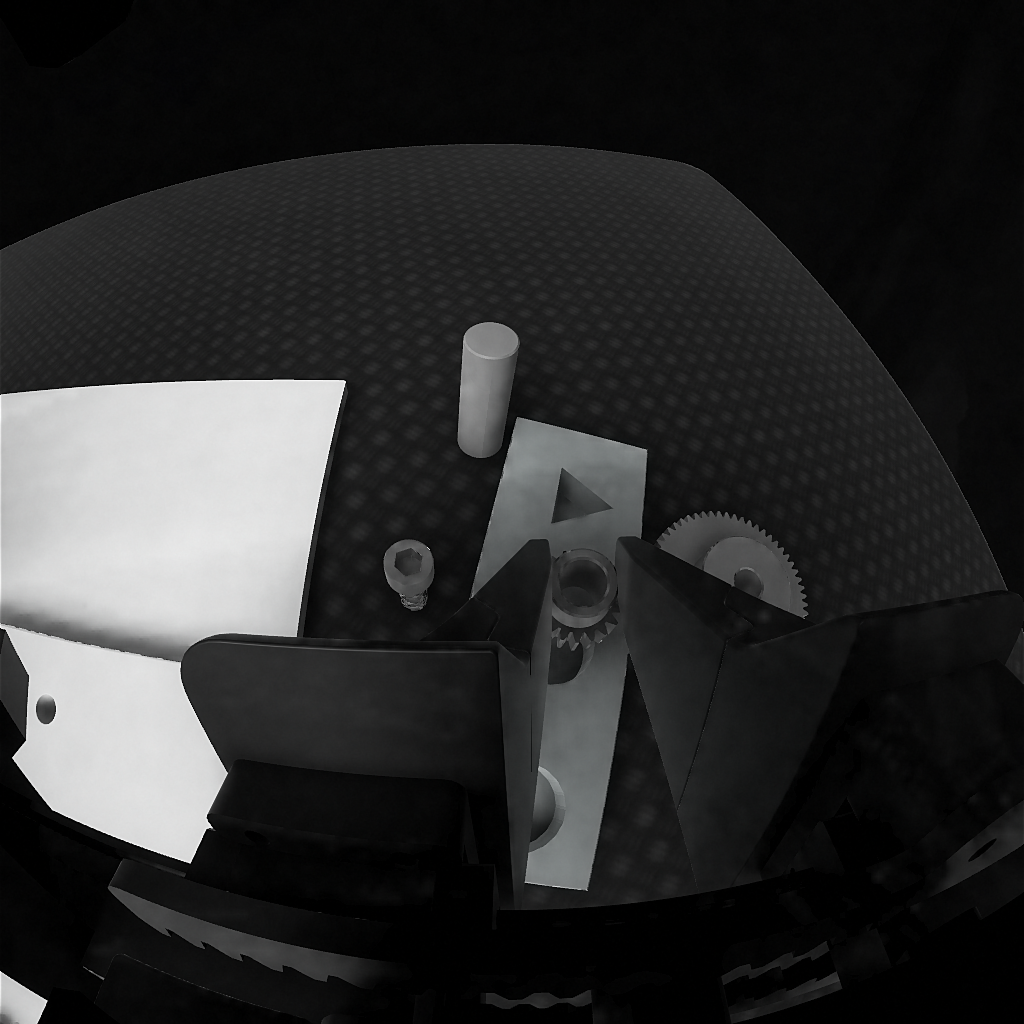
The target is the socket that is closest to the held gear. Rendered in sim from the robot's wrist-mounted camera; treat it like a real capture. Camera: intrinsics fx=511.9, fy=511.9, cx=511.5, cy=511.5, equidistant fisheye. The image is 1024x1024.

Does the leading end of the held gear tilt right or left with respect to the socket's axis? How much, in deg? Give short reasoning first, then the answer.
Leading end at [573, 606]
20 mm back along its center line: [583, 582]
If it were straight, that would be at [594, 576]
The difference has a component of 11.6 px left
At about 4.5 px/mm, that's 11.6 / 4.5 = 2.6 mm
Its top leans asin(2.6 / 20) = 7° that way, so its leading end points right
So: Right, 7 deg
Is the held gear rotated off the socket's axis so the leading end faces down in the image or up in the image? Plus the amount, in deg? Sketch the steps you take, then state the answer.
Leading end at [573, 606]
20 mm back along its center line: [583, 582]
If it were straight, that would be at [594, 576]
The difference has a component of 6.1 px down in the image
At about 4.35 px/mm, that's 6.1 / 4.35 = 1.4 mm
Its top leans asin(1.4 / 20) = 4° that way, so its leading end points up in the image
So: Up, 4 deg
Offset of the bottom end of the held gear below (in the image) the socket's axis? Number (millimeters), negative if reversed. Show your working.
Leading end at [573, 606], socket at [550, 640]
Gap along the axis ≈ 10.2 mm
Pushed straight in, it lands at [565, 618]
Its miss has a component of 22.2 px up in the image
Scale that way ≈ 3.6 px/mm
Offset = 22.2 / 3.6 = 6.2 mm
So: -6.2
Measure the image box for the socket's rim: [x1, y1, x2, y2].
[505, 597, 594, 684]
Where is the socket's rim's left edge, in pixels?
[505, 639]
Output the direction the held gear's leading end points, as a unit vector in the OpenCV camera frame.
[0.01, 0.42, 0.91]
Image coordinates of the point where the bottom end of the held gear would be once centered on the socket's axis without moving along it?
[558, 629]
